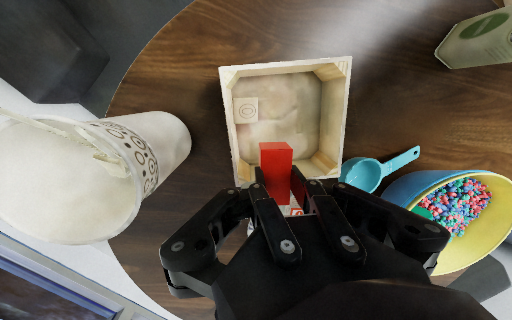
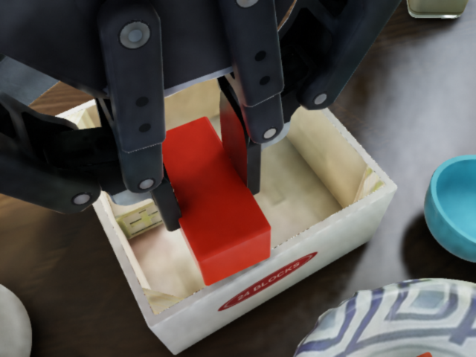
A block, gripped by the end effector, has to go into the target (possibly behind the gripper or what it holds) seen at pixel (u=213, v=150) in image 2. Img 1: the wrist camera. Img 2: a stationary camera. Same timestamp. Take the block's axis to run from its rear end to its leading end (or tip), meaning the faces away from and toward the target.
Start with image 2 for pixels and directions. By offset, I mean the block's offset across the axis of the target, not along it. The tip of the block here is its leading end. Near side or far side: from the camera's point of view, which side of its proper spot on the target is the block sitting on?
Near side
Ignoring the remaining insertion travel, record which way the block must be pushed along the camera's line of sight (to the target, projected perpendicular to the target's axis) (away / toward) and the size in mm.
Away, 43.2 mm
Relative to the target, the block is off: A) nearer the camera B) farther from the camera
A
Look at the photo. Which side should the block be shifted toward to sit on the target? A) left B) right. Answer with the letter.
B
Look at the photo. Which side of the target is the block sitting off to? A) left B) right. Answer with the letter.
A
